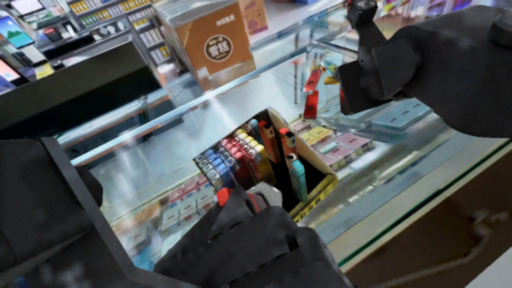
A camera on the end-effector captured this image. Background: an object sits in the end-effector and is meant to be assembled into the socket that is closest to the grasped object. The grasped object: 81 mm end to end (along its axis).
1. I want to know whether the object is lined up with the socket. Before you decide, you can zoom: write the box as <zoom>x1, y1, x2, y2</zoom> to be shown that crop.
<zoom>210, 150, 310, 250</zoom>
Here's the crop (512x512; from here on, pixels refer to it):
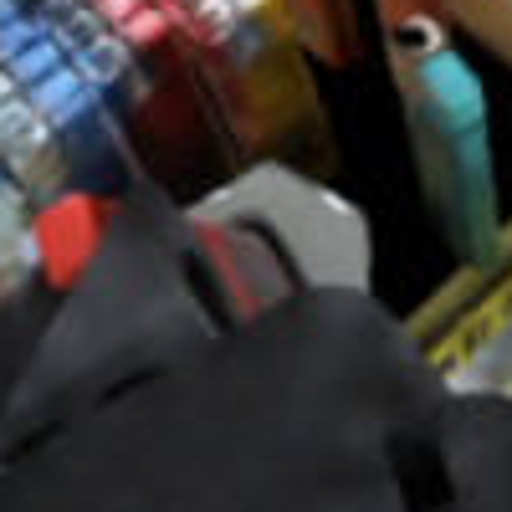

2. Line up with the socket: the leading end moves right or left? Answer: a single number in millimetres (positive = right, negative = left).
0.0

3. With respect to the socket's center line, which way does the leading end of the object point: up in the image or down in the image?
down

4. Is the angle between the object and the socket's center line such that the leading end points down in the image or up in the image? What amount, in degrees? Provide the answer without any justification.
10 degrees down

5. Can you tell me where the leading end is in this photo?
[267, 289]

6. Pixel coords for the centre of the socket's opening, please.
[267, 284]

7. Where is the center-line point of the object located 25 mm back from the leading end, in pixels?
[223, 286]

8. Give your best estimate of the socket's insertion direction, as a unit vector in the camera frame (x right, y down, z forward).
[0.07, 0.14, 0.99]

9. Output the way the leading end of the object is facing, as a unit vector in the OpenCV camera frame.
[0.35, 0.30, 0.89]

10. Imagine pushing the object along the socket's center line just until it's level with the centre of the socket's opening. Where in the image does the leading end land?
[268, 285]

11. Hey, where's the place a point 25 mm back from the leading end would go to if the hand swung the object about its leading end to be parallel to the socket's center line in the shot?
[262, 312]
